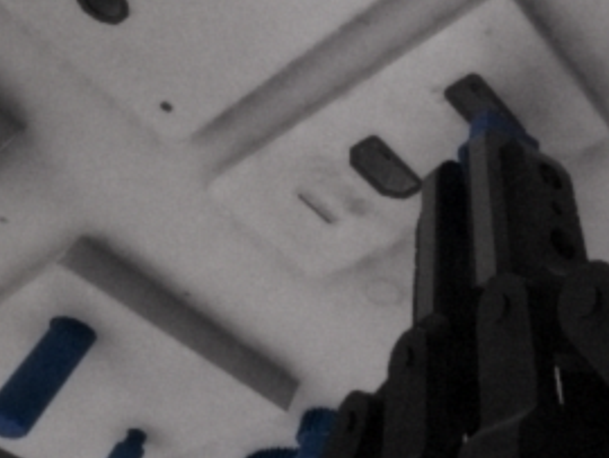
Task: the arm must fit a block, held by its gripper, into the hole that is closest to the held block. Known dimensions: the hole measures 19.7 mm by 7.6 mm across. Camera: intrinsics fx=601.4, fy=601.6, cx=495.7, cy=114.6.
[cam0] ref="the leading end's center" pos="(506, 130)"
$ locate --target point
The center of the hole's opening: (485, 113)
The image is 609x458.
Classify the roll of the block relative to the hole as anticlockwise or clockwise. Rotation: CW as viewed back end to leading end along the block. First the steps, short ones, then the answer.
Across its leading end, its midline runs from (479, 112) to (531, 148)
Matched to the hole, that would run from (484, 109) to (526, 151)
So it's rolled about 12° anticlockwise
Answer: Anticlockwise
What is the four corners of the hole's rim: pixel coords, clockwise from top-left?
(451, 94), (474, 80), (518, 131), (495, 143)
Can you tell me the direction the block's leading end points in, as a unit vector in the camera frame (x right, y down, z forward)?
[0.06, -0.66, 0.75]
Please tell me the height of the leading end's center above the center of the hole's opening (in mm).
7.8
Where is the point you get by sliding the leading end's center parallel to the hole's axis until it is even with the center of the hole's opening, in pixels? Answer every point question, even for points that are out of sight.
(507, 113)
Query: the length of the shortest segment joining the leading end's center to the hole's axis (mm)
6.0
